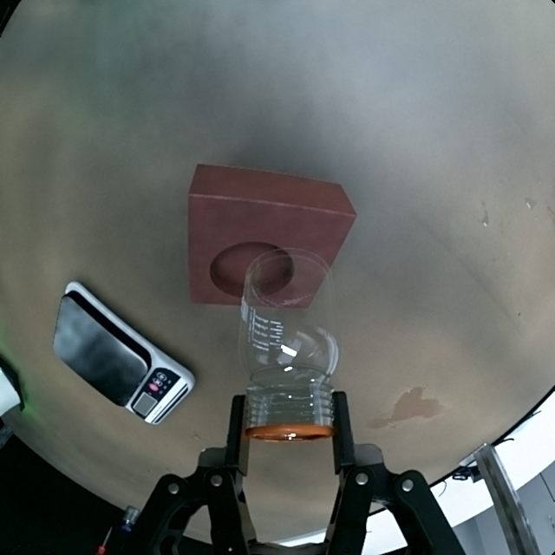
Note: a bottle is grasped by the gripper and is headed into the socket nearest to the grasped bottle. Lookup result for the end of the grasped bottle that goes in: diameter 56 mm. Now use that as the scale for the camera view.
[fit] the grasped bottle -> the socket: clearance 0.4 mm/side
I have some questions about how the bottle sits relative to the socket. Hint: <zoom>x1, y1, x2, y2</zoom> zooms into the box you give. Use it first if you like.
<zoom>120, 180, 410, 470</zoom>
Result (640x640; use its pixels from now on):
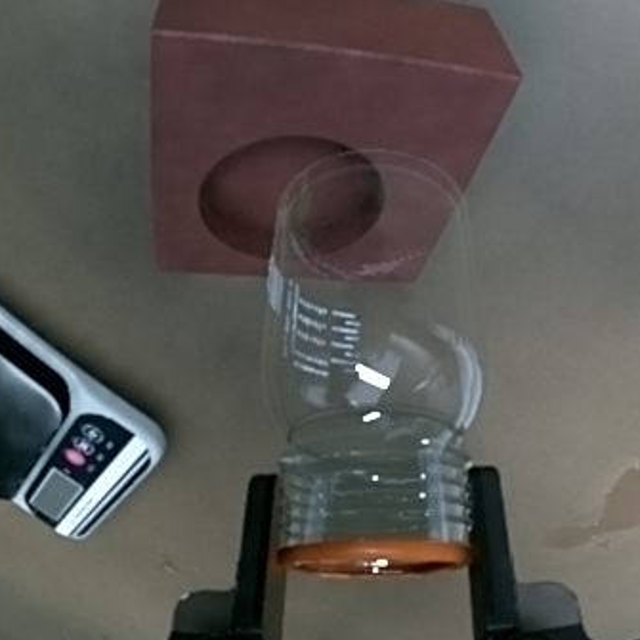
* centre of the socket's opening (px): x=291, y=205
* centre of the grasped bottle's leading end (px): x=372, y=212
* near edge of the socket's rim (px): x=278, y=136
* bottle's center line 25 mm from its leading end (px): x=373, y=282
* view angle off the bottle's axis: 49 deg
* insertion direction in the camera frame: [-0.10, -0.76, 0.64]
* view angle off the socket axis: 49 deg
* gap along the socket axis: 0.52 cm
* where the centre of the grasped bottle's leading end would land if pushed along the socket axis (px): x=369, y=199
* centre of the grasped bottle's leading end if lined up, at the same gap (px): x=292, y=218
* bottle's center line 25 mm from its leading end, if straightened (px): x=384, y=282

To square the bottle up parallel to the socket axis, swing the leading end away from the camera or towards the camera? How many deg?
1 deg towards

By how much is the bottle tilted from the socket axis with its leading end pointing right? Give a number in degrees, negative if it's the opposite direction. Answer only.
+7
